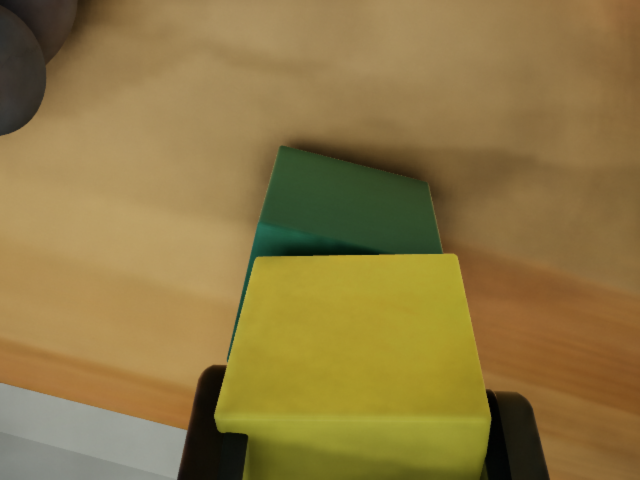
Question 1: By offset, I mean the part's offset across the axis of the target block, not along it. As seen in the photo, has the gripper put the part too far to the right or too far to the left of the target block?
It has put it too far to the right.
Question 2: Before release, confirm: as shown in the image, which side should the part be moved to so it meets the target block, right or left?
Left
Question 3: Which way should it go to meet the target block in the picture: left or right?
Left
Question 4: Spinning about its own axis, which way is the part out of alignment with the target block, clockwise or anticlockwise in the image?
It's out anticlockwise.
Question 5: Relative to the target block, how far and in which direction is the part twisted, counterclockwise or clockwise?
It's twisted 18° counterclockwise.
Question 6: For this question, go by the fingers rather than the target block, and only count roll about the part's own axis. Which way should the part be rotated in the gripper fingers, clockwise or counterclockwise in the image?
Clockwise
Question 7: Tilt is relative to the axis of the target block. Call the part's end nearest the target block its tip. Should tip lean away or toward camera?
away
